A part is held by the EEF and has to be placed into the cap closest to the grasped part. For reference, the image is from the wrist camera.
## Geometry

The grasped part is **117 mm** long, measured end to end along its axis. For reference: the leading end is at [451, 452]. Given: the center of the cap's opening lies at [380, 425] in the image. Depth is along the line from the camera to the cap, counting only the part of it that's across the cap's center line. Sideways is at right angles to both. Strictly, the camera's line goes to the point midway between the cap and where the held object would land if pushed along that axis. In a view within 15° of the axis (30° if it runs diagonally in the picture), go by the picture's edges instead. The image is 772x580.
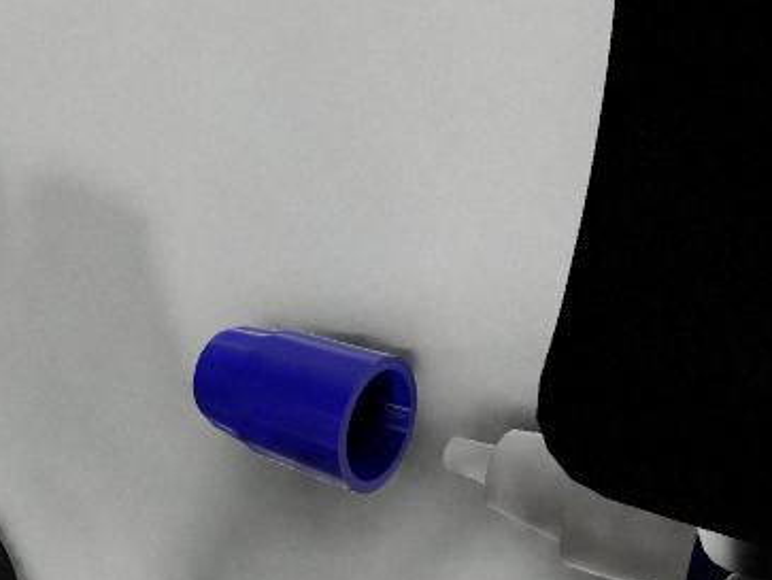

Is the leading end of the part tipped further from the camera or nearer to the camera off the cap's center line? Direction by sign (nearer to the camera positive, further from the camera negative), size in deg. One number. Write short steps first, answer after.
If it were straight, the part would be seen about 66° from end-on
It's seen about 66° from end-on
Its back end leans 66 - 66 = 0°
Final answer: 0

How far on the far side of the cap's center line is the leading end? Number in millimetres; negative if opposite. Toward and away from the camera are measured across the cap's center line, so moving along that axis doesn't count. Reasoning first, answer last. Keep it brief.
Leading end at [451, 452], cap at [380, 425]
Gap along the axis ≈ 9.8 mm
Pushed straight in, it lands at [384, 431]
Its miss has a component of 6.5 px further from the camera
Scale that way ≈ 3.78 px/mm
Offset = 6.5 / 3.78 = 1.7 mm
Final answer: 1.7

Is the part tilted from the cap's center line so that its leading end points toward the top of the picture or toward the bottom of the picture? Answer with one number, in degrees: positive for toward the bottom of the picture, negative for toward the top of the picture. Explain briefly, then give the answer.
Leading end at [451, 452]
20 mm back along its center line: [602, 499]
If it were straight, that would be at [604, 493]
The difference has a component of 6.3 px toward the bottom of the picture
At about 8.48 px/mm, that's 6.3 / 8.48 = 0.7 mm
Its back end leans asin(0.7 / 20) = 2° that way, so its leading end points toward the top of the picture
Final answer: -2
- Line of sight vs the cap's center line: 61°
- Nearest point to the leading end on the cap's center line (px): [447, 445]
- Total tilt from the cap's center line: 2°
